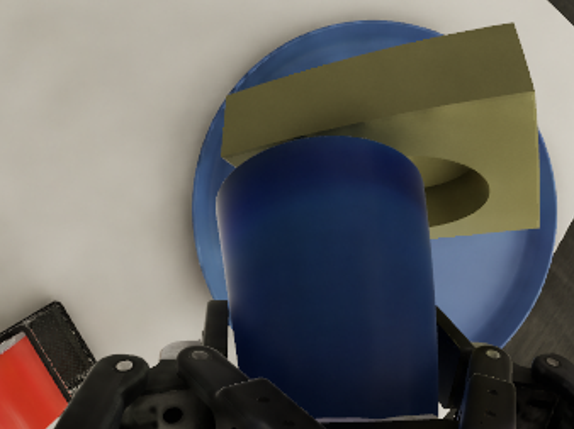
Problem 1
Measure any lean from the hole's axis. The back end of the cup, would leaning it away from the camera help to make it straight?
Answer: Yes

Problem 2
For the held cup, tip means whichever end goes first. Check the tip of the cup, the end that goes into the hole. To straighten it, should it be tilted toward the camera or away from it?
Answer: Toward the camera

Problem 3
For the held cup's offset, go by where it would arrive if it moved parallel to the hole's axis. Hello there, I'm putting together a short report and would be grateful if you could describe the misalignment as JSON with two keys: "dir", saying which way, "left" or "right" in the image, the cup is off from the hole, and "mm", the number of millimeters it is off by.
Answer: {"dir": "left", "mm": 32.9}

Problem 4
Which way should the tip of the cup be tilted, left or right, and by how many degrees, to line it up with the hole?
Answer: Right, 8 degrees

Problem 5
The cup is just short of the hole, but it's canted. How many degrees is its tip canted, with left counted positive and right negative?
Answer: +8°

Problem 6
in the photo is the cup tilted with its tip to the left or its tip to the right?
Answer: left

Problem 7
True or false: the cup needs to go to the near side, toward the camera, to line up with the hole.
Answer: False
